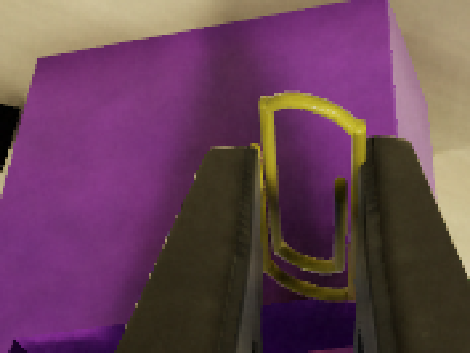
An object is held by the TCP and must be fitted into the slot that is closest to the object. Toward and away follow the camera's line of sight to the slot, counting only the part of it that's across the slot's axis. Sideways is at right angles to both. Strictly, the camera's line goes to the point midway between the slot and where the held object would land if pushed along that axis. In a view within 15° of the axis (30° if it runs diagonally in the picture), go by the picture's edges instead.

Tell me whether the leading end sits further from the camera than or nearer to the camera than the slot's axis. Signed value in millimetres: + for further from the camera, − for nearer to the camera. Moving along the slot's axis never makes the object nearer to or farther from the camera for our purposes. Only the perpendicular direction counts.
+1
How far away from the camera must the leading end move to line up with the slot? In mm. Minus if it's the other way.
-1
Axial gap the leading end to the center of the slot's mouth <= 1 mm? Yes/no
Yes
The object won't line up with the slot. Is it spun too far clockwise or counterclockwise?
It's spun 17.3° too far clockwise.
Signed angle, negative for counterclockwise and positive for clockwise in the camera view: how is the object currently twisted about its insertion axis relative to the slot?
17.3°
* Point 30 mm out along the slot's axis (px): (202, 180)
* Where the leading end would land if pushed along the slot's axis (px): (311, 296)
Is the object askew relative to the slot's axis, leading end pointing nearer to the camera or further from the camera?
Further
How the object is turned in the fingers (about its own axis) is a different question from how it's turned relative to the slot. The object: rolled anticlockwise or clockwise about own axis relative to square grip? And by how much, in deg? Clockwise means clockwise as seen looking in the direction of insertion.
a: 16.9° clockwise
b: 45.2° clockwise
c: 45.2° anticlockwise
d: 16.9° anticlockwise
a
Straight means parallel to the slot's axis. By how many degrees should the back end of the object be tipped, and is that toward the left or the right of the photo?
10.4°, toward the left.
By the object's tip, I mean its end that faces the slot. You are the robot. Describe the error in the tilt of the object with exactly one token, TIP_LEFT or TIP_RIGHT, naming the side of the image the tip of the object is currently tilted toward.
TIP_LEFT
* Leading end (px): (309, 292)
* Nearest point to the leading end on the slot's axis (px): (291, 322)
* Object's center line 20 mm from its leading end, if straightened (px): (254, 198)
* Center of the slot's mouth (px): (293, 326)
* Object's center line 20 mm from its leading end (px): (306, 210)
